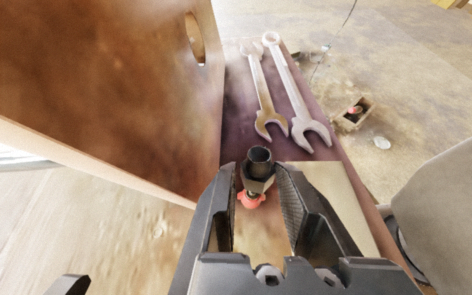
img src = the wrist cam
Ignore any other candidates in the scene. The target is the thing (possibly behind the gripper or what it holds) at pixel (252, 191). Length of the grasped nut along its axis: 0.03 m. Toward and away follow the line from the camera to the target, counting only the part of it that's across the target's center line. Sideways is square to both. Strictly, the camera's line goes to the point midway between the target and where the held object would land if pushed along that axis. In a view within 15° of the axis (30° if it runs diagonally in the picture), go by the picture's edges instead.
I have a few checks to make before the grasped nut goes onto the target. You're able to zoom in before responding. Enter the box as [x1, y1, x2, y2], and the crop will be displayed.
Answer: [210, 150, 310, 250]
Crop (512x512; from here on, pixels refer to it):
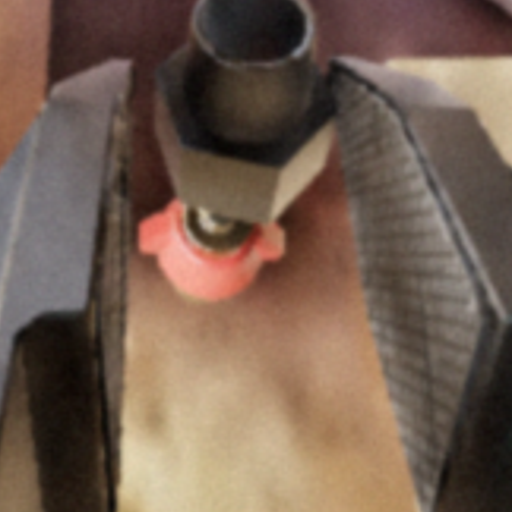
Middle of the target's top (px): [219, 210]
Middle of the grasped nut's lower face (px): [237, 150]
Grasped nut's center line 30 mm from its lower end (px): [254, 20]
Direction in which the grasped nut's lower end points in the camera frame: [0.03, 0.67, 0.74]
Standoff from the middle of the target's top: 4 mm
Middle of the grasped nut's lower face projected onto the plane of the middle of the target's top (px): [234, 157]
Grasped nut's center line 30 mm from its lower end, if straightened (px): [264, 66]
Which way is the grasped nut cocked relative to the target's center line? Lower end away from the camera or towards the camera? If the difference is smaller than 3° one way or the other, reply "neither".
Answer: Towards
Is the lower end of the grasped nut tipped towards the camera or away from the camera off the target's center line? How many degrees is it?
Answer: Towards, 11°
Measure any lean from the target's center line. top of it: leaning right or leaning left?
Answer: left
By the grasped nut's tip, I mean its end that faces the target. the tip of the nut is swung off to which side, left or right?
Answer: right
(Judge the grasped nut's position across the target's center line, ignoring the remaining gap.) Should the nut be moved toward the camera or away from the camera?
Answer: toward the camera
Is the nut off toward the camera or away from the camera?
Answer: away from the camera
